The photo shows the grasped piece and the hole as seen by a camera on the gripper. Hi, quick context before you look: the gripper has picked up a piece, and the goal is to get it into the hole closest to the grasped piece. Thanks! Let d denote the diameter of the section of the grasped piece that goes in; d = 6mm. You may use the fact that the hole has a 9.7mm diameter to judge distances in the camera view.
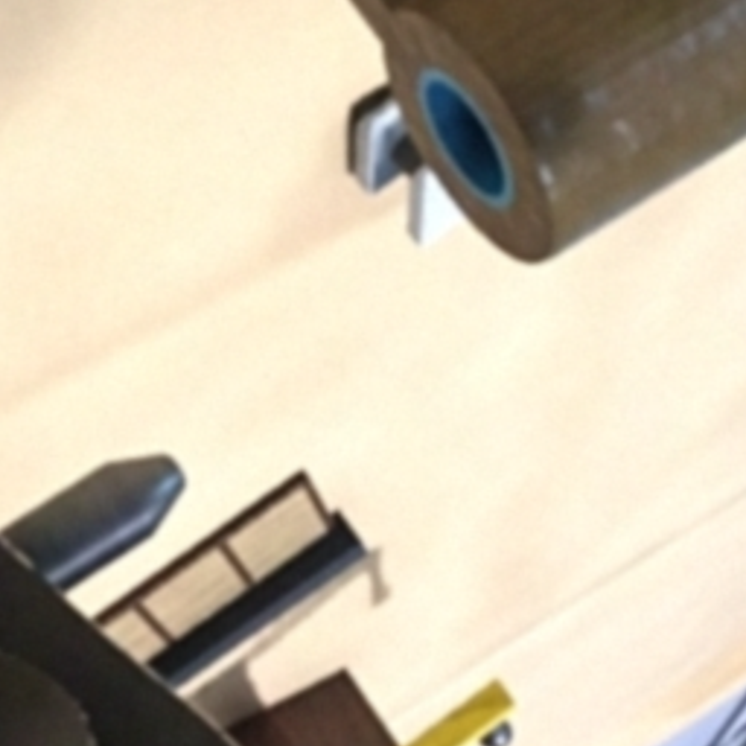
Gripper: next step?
Shift the piece 9.2 mm up in the image and 5.8 mm away from the camera. Then slide it straight in.

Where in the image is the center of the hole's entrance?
(464, 139)

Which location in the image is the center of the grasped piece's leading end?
(178, 468)

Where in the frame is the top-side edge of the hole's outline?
(429, 82)

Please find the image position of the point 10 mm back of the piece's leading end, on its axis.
(53, 547)

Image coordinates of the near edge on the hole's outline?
(483, 125)

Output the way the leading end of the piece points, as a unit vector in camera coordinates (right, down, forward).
[0.83, -0.52, 0.21]

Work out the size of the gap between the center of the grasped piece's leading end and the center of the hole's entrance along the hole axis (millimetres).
31.5 mm

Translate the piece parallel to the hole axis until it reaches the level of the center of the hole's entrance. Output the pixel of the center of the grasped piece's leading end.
(556, 233)

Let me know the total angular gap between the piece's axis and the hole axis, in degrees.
2°
